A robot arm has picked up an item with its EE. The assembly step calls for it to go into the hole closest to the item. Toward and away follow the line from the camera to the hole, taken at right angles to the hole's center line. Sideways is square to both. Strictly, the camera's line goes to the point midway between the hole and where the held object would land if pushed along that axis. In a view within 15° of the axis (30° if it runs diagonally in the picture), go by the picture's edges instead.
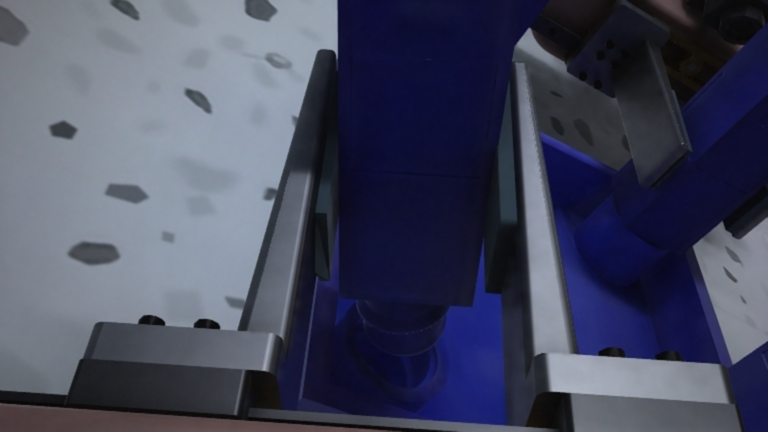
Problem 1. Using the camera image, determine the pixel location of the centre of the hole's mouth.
(397, 346)

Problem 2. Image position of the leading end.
(403, 325)

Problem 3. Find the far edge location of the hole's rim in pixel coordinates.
(418, 323)

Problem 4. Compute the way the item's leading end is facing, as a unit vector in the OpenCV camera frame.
[-0.03, 0.74, 0.67]

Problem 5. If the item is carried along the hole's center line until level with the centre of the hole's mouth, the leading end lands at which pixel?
(387, 343)

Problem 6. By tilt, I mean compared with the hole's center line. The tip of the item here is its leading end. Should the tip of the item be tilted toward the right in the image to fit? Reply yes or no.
no

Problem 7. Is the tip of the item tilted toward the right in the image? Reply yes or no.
yes

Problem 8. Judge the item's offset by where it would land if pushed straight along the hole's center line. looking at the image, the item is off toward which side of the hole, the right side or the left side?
the left side

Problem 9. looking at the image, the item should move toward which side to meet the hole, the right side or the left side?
the right side

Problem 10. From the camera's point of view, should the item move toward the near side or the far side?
Toward the far side.

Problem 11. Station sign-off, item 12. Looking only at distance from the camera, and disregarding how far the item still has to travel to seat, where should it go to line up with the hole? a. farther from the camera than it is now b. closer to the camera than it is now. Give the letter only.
a
